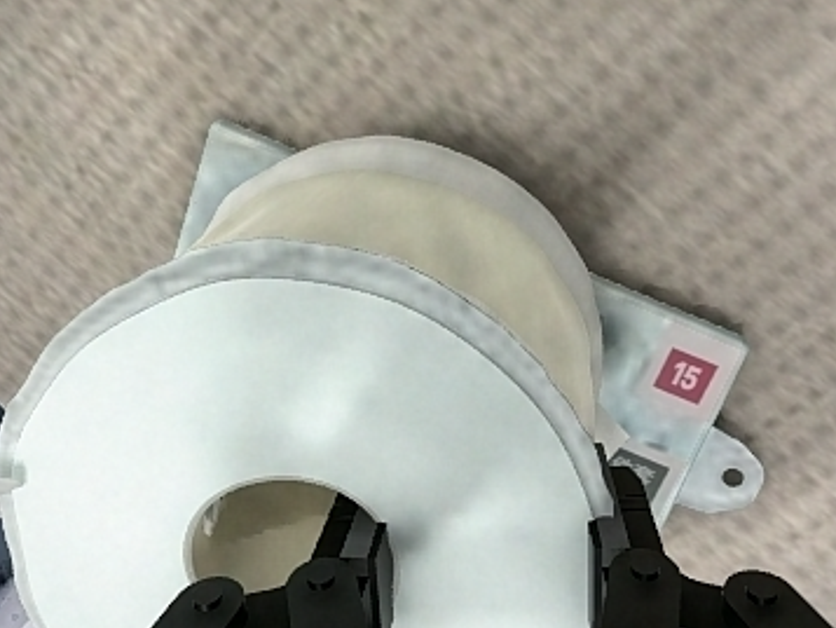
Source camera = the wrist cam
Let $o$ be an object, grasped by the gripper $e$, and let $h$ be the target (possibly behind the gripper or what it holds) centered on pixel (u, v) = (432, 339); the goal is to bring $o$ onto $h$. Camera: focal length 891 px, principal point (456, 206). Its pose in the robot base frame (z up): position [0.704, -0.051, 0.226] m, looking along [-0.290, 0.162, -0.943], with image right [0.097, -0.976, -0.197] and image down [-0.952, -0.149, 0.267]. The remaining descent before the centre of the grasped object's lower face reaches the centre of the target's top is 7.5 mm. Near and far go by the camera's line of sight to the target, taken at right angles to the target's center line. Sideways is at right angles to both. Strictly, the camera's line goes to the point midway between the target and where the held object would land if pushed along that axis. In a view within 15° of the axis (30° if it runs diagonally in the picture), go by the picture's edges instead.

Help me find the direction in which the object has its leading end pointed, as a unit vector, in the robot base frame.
[0.02, 0.07, -1.00]
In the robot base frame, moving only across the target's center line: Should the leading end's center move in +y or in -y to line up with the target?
-y
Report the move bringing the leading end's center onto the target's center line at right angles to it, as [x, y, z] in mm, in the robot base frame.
[0.5, -15.5, 0.0]
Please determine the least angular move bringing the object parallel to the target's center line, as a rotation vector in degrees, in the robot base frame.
[-4, 1, 0]
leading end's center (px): (377, 342)
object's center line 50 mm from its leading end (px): (334, 429)
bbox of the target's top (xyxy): [151, 120, 758, 551]
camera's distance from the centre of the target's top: 27.8 cm
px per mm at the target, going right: 3.2
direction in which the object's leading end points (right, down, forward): [0.13, -0.29, 0.95]
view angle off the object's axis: 29°
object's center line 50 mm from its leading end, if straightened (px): (321, 424)
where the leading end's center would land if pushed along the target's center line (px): (384, 332)
